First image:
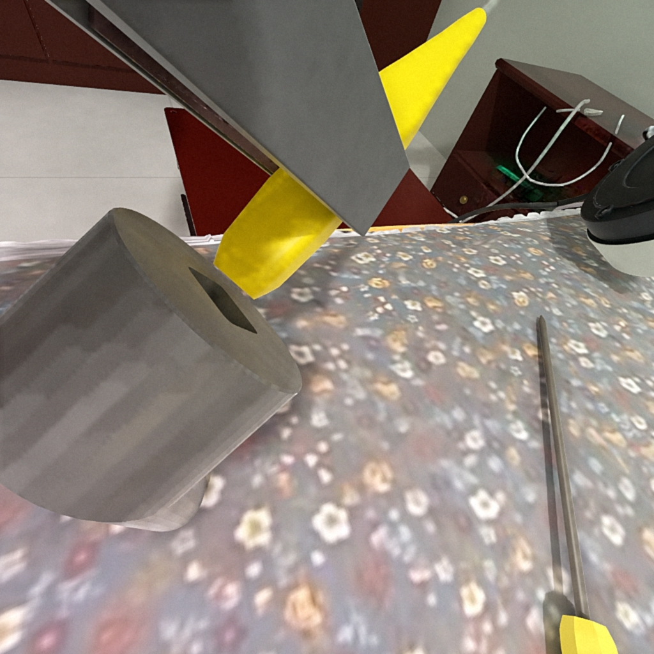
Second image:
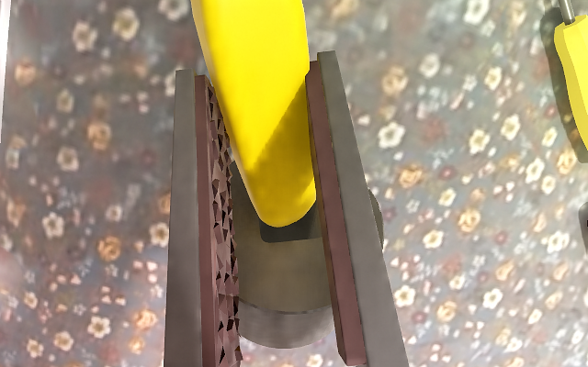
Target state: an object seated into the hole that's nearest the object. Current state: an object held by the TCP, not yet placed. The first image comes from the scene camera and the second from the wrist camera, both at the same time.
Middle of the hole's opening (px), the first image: (224, 301)
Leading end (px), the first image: (233, 282)
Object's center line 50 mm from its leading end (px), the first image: (362, 144)
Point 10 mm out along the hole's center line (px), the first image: (253, 274)
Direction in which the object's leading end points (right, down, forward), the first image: [-0.66, 0.75, -0.09]
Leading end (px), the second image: (285, 210)
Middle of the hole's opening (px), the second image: (290, 217)
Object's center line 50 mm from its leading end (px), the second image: (257, 63)
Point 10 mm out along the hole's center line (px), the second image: (292, 200)
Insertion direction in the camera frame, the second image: [-0.07, 0.58, 0.81]
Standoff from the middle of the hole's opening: 5.0 mm
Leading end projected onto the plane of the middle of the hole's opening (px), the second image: (284, 219)
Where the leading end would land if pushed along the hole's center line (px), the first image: (219, 295)
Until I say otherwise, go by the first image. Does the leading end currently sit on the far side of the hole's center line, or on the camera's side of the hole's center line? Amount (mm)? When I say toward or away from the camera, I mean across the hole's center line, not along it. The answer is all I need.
Far side, 0.9 mm
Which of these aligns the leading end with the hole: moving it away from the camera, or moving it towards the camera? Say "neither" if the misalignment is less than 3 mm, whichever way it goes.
neither
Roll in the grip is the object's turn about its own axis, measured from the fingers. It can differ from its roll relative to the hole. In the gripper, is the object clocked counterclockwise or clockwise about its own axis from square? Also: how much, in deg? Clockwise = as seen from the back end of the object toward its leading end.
Counterclockwise, 20°
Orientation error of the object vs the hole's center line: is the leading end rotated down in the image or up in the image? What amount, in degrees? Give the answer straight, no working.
Down, 4°
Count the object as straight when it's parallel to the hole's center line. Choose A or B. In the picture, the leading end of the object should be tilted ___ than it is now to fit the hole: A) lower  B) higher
B
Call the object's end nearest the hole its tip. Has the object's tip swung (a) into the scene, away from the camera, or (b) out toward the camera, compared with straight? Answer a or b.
b
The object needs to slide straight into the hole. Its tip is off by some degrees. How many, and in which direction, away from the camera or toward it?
9 degrees, toward the camera.
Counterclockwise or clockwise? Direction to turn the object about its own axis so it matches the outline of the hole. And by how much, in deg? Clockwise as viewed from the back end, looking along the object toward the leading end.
Clockwise, 16°
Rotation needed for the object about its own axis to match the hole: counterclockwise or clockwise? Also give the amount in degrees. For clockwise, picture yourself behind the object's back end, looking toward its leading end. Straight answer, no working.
Clockwise, 16°
